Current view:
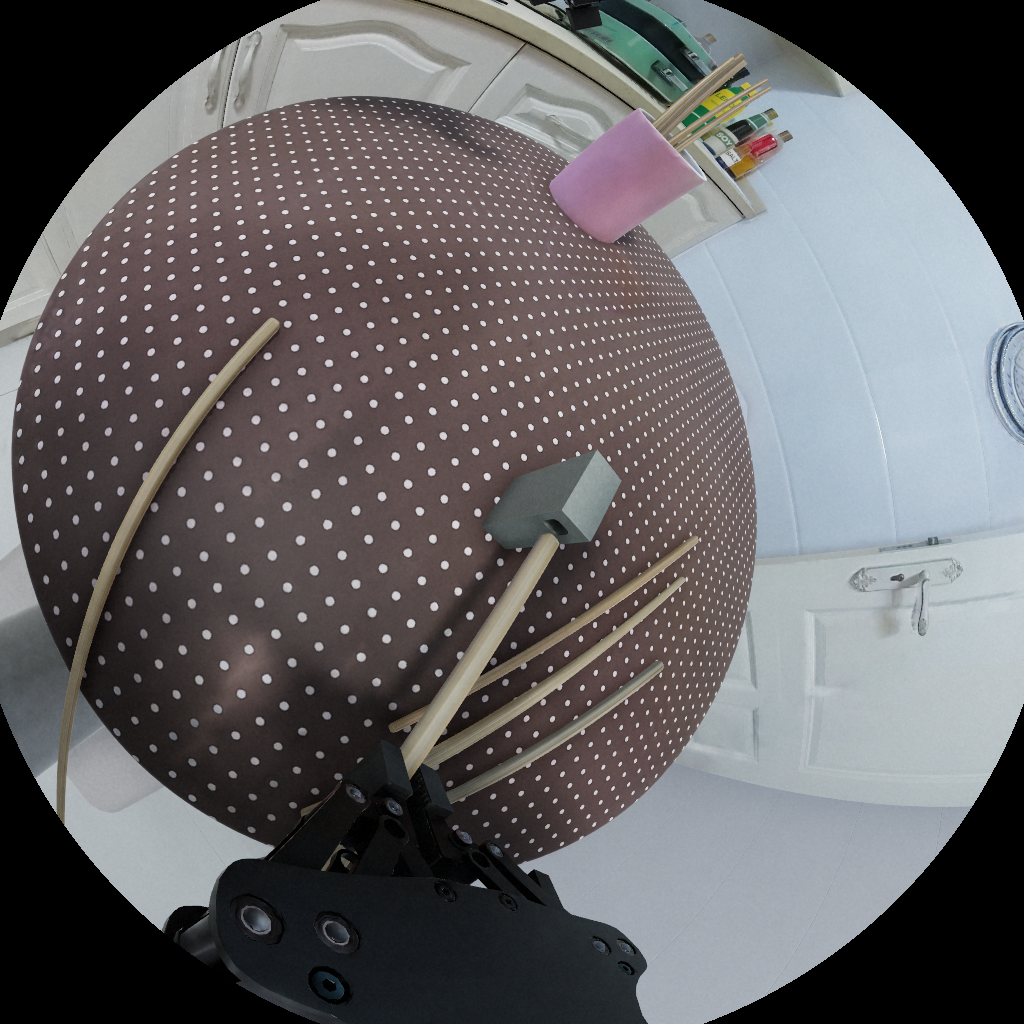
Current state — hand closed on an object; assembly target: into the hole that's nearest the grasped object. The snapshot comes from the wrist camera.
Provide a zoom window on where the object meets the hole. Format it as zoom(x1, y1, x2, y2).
zoom(490, 500, 600, 610)
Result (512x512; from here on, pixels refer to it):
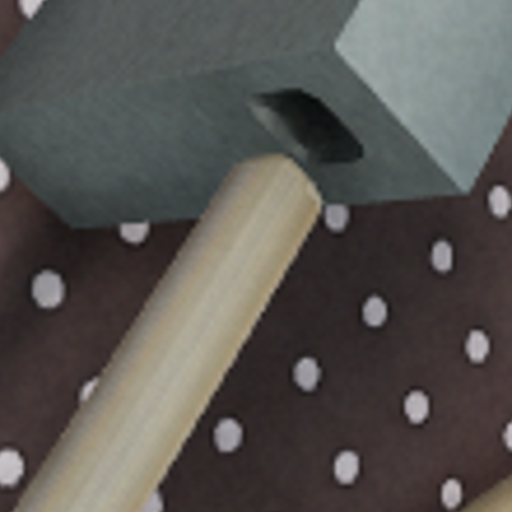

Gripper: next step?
Swing the object's rear end 6.7 degrees away from the viewer, pivoting on its leading end. Shift the object 3 mm toward the viewer. Then guide it straight in.

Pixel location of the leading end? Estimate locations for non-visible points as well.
[284, 175]

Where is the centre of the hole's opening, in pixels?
[306, 128]

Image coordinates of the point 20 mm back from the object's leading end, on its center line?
[162, 375]

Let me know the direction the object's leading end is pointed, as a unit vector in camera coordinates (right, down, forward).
[0.49, -0.67, 0.56]

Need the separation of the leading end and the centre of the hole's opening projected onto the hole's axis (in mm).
3 mm

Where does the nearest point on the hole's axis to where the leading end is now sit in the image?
[289, 156]

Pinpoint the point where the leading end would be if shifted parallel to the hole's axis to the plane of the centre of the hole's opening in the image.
[301, 148]
